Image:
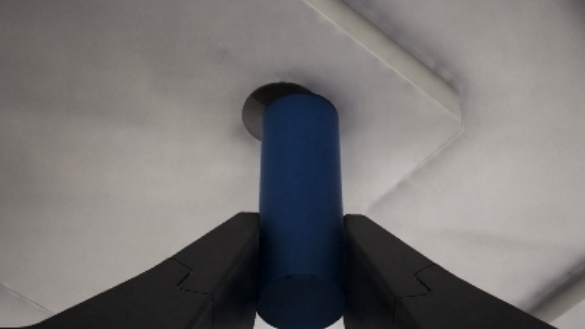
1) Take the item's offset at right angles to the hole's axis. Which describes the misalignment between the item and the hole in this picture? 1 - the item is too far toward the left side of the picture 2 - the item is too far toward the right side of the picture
2

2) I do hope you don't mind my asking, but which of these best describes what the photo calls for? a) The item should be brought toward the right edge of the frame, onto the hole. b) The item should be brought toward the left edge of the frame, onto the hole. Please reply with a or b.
b

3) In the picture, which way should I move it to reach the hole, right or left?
left

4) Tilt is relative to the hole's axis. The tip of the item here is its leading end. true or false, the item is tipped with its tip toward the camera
true

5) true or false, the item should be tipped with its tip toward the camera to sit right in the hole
false
